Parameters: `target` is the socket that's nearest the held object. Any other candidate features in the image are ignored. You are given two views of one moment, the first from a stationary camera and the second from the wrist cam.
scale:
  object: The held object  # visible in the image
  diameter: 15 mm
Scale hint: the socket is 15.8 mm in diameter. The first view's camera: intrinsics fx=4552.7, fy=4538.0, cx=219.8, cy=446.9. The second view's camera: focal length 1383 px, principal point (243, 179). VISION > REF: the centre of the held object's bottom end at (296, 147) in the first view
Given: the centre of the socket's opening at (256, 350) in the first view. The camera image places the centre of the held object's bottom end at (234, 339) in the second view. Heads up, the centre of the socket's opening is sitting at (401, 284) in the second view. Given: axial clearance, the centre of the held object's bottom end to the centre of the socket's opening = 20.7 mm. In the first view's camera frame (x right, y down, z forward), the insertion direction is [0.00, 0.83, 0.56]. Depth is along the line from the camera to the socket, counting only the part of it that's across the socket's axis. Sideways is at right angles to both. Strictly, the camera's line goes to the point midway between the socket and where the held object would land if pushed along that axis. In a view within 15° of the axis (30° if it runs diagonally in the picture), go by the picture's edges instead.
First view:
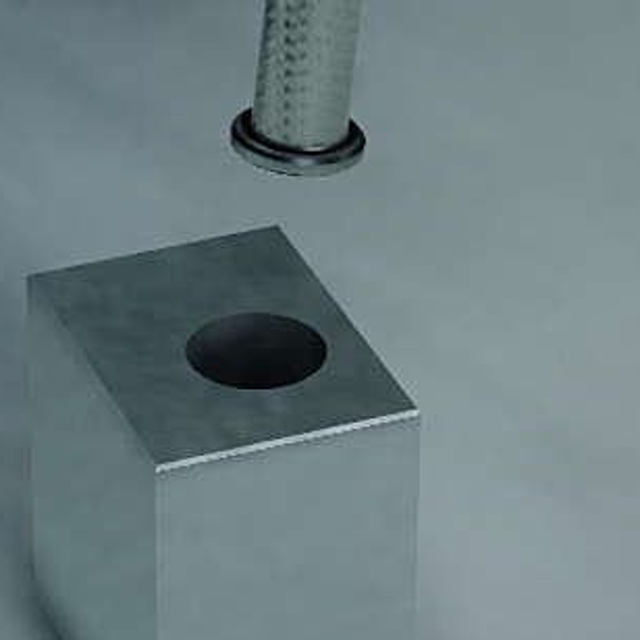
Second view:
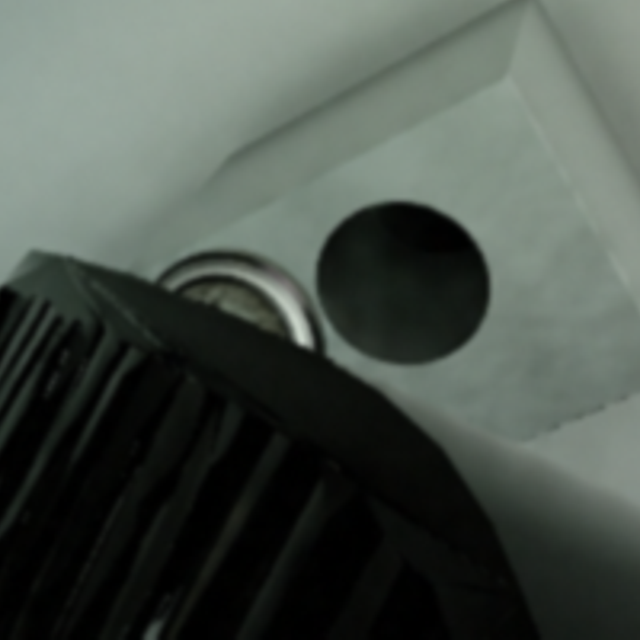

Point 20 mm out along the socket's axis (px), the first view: (256, 197)
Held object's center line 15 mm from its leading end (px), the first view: (311, 25)
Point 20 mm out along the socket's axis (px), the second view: (366, 379)
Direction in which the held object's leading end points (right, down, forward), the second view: [0.32, -0.20, 0.93]
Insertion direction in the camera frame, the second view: [0.24, -0.29, 0.93]
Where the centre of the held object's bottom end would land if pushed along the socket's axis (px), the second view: (289, 249)
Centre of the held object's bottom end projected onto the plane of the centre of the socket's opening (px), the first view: (295, 304)
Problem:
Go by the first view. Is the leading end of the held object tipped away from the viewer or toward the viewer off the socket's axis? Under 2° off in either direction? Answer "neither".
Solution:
Toward
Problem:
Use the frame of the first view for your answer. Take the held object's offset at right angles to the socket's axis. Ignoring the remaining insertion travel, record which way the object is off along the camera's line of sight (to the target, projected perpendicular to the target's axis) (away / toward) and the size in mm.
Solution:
Away, 9.7 mm
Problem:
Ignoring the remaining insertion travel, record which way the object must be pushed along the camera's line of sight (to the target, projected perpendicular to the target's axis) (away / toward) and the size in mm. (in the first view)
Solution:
Toward, 9.7 mm
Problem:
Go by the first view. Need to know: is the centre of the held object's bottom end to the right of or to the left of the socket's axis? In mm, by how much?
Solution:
Right, 4.4 mm
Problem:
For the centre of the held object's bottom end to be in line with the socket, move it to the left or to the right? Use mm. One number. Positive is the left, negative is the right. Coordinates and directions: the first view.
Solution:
4.4
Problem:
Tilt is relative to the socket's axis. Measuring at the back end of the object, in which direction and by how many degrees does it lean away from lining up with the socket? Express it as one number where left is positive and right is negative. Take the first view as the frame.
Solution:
-6°
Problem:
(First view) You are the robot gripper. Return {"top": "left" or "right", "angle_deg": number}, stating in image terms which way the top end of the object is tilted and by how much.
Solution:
{"top": "right", "angle_deg": 6}
